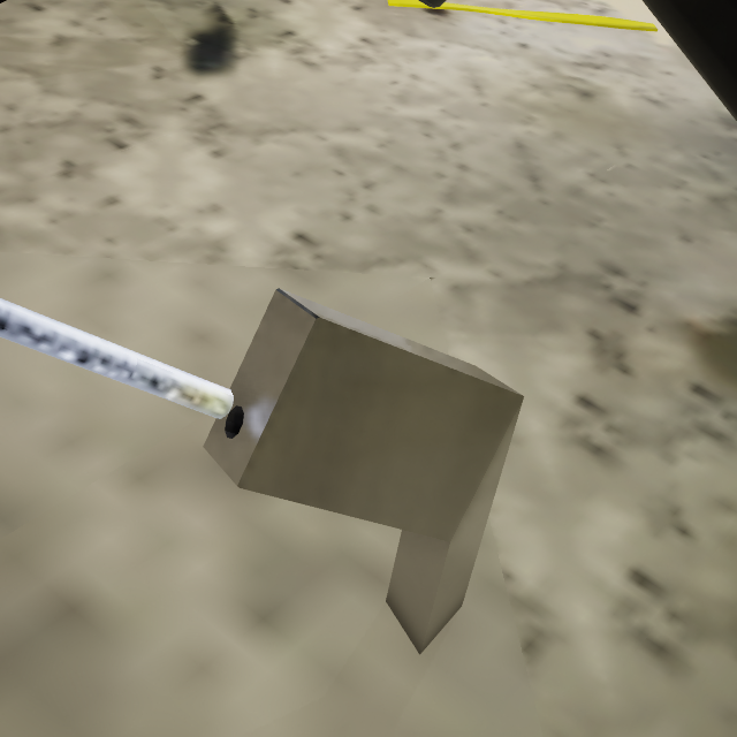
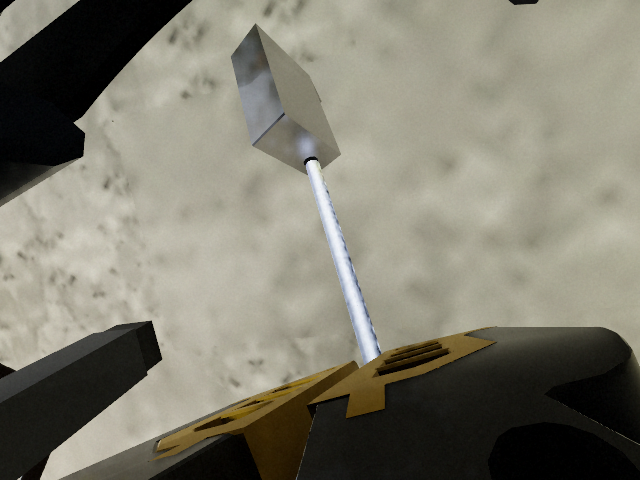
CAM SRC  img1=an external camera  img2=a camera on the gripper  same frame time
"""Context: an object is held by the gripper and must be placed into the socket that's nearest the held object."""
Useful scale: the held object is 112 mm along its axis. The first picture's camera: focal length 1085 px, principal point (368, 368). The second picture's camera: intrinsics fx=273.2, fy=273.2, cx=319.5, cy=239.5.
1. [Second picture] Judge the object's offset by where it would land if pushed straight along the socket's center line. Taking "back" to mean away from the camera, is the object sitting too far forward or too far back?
too far forward
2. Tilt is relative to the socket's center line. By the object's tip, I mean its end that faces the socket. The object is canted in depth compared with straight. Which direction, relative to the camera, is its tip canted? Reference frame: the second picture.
Away from the camera
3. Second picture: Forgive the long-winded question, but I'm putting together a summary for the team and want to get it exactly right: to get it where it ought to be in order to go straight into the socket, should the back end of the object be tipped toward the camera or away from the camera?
Away
